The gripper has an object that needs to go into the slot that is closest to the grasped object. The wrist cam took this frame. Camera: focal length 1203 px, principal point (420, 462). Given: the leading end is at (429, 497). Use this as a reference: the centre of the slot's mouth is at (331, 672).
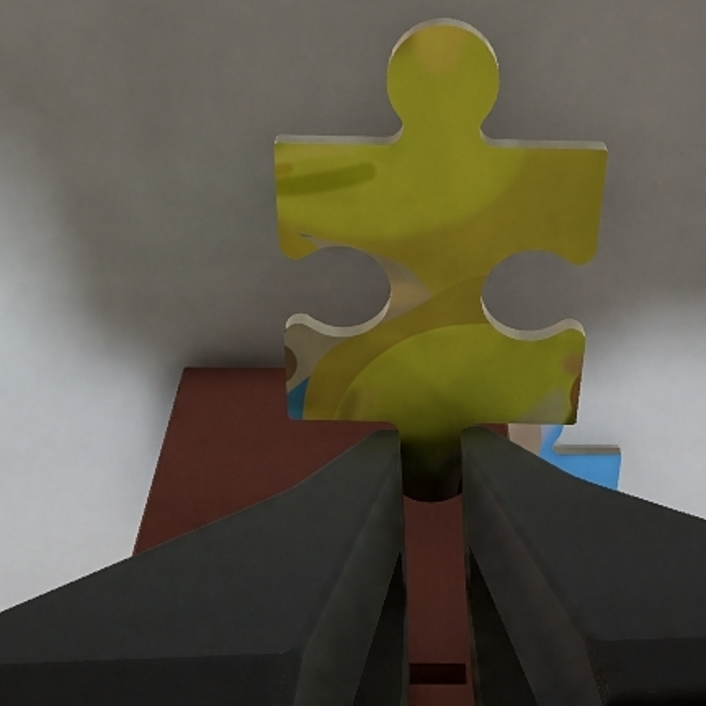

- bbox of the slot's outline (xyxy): [192, 661, 467, 684]
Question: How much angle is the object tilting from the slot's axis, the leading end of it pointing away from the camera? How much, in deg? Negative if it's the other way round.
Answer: -1
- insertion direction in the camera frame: [-0.01, 0.80, 0.61]
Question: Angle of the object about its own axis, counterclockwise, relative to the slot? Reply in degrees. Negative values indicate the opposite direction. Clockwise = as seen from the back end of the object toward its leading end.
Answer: -1
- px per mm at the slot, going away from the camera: 6.6
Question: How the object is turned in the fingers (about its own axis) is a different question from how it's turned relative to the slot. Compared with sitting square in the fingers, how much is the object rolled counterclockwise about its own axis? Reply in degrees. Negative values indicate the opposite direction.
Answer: -1
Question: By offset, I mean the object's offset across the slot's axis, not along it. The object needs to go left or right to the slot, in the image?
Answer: Left
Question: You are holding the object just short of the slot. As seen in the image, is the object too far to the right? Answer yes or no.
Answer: Yes
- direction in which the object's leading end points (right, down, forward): [-0.02, 0.81, 0.59]
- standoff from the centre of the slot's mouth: 20 mm
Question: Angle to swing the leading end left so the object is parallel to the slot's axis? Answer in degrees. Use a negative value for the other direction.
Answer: 0
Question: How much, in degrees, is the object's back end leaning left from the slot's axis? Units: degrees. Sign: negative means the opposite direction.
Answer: 0
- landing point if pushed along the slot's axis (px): (426, 627)
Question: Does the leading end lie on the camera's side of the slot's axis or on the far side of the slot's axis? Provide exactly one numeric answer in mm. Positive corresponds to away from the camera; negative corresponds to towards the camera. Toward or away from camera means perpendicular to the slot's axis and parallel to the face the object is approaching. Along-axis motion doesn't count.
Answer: +7
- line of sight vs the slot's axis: 43 degrees
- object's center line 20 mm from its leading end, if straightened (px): (433, 337)
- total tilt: 1 degree
